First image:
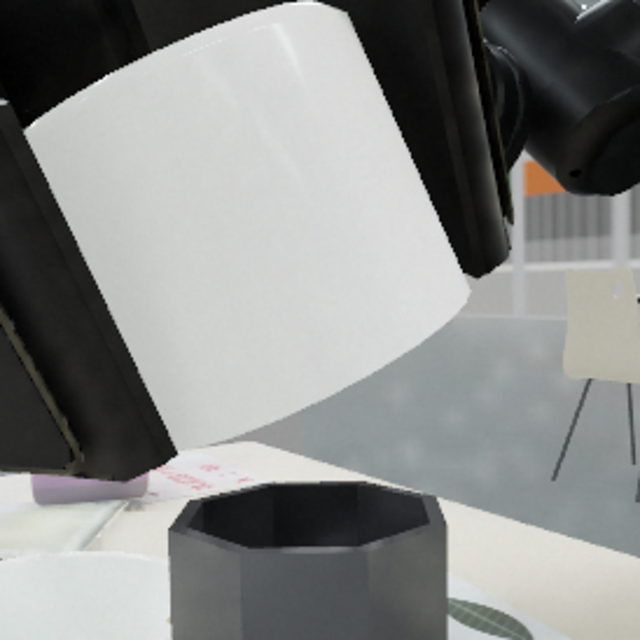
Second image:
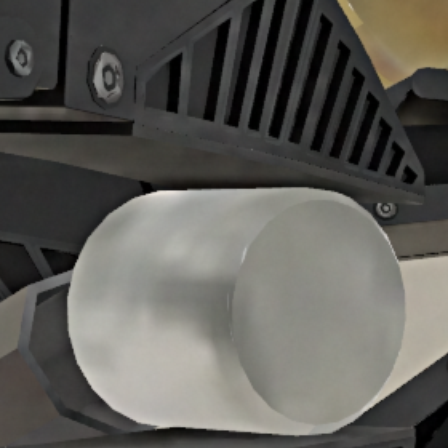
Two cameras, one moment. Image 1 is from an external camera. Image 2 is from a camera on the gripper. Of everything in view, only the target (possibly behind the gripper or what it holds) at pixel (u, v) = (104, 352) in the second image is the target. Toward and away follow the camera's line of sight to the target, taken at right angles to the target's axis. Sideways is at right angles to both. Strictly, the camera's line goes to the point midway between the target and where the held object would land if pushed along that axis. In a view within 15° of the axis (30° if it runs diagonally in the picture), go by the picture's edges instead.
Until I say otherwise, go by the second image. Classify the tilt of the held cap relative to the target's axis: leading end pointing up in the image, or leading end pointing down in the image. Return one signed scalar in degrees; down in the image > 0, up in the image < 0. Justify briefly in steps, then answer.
Leading end at (175, 308)
20 mm back along its center line: (290, 311)
If it were straight, that would be at (289, 242)
The difference has a component of 59.9 px down in the image
At about 8.29 px/mm, that's 59.9 / 8.29 = 7.2 mm
Its rear end leans asin(7.2 / 20) = 21° that way, so its leading end points up in the image
=> -21

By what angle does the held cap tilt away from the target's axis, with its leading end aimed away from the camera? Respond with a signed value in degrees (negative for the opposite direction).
15
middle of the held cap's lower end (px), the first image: (310, 361)
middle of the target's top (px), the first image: (310, 511)
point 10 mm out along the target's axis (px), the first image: (308, 400)
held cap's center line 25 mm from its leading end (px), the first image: (174, 90)
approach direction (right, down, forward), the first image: [0.01, 0.99, 0.10]
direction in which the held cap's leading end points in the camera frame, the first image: [0.43, 0.88, 0.22]
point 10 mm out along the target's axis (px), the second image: (158, 321)
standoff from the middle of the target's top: 13.4 mm
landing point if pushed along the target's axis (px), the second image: (103, 350)
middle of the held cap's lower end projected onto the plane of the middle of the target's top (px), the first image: (313, 511)

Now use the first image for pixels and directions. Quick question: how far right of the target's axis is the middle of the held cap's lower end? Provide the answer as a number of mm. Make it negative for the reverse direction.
0.3
